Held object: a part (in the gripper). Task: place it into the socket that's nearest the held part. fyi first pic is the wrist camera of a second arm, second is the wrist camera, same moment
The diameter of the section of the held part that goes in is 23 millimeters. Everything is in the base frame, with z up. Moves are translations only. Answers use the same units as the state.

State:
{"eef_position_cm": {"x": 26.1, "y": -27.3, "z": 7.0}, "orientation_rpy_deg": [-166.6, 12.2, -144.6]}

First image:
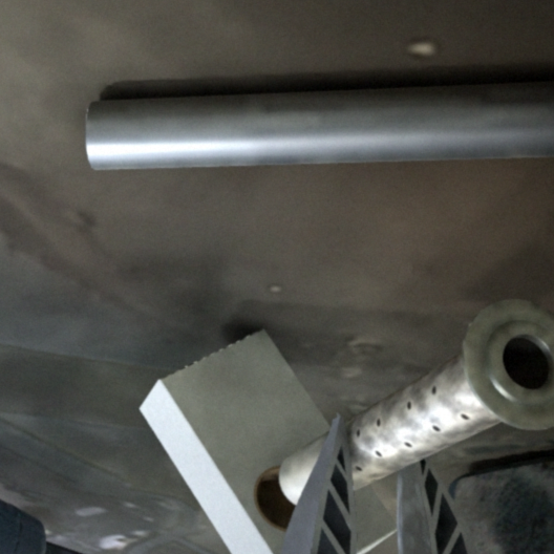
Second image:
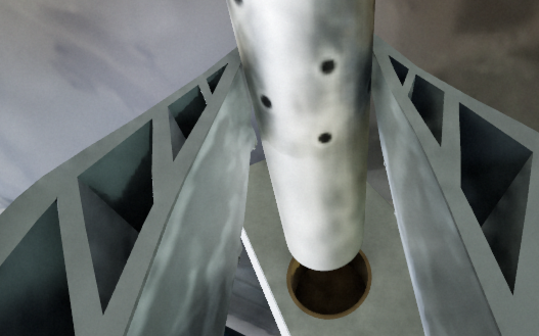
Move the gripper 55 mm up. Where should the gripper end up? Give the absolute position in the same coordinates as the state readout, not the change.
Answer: {"x": 26.1, "y": -27.3, "z": 12.5}
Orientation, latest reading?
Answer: [-166.6, 12.2, -144.6]
